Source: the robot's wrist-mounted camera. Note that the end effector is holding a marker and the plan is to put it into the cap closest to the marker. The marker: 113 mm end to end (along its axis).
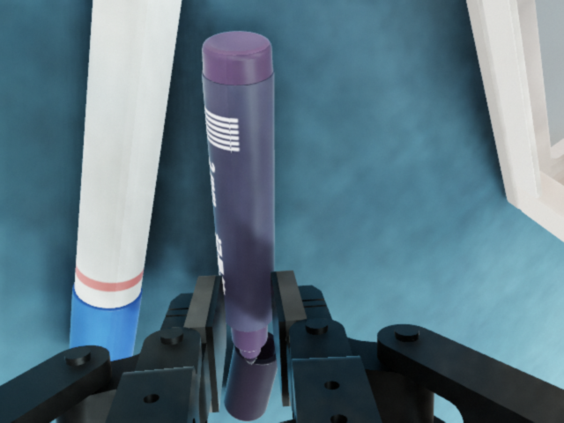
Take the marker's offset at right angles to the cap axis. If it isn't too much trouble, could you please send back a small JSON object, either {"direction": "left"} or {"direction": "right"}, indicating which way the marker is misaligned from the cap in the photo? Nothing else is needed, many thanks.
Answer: {"direction": "left"}
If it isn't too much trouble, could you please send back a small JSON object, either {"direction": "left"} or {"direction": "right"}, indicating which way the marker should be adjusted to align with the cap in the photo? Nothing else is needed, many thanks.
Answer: {"direction": "right"}
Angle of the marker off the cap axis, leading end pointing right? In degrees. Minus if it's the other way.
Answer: 9.4
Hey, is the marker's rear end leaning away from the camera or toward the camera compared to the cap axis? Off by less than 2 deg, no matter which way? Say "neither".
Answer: toward
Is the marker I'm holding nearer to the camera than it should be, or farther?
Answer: It's nearer than it should be.
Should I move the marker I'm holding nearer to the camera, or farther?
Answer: I should move it farther.
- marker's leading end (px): (250, 362)
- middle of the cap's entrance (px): (258, 345)
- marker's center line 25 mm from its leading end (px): (248, 313)
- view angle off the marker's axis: 37.5 deg
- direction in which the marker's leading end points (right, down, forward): [-0.01, 0.80, 0.60]
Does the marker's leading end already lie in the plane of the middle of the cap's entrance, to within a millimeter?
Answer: yes
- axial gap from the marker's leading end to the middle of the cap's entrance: 0.8 mm
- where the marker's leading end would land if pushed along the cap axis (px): (250, 364)
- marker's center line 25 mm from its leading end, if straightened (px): (262, 308)
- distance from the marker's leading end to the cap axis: 9.6 mm
